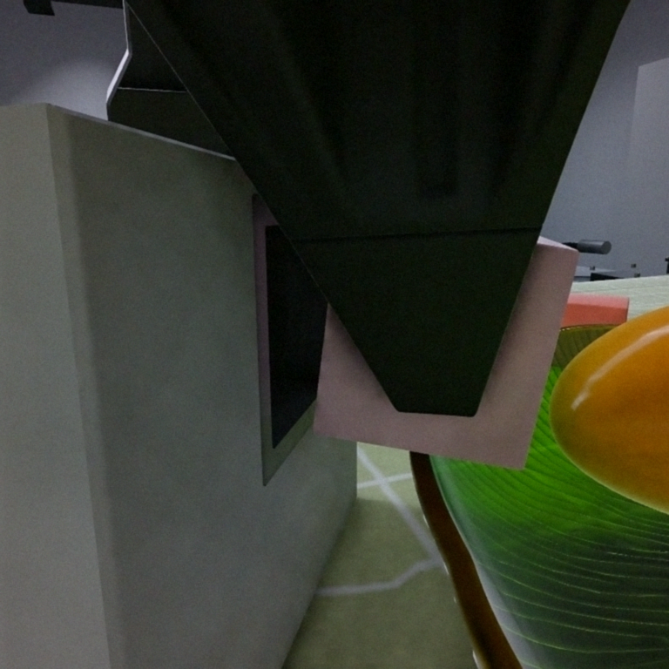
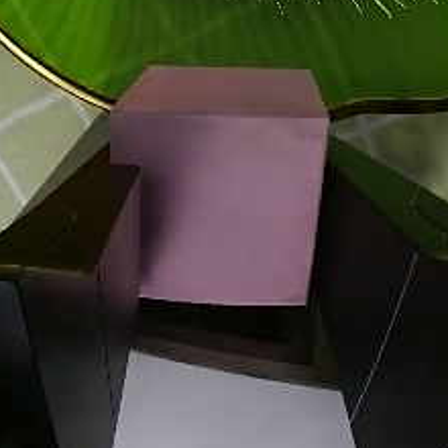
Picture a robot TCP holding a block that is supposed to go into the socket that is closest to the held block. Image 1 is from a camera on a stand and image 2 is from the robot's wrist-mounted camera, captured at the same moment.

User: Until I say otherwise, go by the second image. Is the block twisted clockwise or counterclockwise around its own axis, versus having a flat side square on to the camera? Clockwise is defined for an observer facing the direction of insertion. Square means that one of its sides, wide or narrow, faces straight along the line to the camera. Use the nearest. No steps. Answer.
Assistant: Clockwise

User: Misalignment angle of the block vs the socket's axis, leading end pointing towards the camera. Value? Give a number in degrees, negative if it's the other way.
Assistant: 8

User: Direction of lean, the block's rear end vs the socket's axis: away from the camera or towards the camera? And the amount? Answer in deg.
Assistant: 8° away

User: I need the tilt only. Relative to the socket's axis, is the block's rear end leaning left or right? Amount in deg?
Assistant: 7° left

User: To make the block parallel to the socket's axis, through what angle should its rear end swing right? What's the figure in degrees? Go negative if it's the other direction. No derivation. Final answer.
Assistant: 7

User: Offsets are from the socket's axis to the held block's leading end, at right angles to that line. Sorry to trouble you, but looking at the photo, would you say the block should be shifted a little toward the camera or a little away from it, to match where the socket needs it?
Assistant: away

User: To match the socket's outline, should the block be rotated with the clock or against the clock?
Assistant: with

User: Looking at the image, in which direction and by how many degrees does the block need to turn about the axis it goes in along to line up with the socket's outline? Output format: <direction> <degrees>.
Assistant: clockwise 3
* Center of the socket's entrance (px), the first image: (304, 322)
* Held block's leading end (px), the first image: (335, 308)
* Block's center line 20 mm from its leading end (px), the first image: (445, 325)
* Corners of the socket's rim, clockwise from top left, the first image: (264, 223), (328, 224), (330, 386), (272, 449)
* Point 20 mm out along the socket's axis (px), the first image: (411, 327)
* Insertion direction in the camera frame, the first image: [-0.96, -0.05, 0.26]
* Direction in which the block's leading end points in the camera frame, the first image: [-0.98, -0.15, 0.10]
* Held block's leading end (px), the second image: (219, 254)
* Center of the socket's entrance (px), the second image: (215, 268)
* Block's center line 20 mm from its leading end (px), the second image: (222, 159)
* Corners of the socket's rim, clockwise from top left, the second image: (155, 205), (300, 232), (291, 346), (107, 307)
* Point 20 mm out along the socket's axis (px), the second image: (229, 187)
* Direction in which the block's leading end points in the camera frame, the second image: [0.03, 0.96, 0.26]
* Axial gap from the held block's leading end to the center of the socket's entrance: 6.2 mm
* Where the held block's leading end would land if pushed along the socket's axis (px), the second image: (215, 277)
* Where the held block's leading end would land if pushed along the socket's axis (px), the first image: (303, 307)

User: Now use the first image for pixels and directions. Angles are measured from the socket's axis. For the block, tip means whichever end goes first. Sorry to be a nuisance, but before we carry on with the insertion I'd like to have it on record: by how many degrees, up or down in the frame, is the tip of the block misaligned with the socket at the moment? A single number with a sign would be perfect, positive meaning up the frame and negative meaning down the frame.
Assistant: +6°

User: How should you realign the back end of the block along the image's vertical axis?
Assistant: Tilt it up
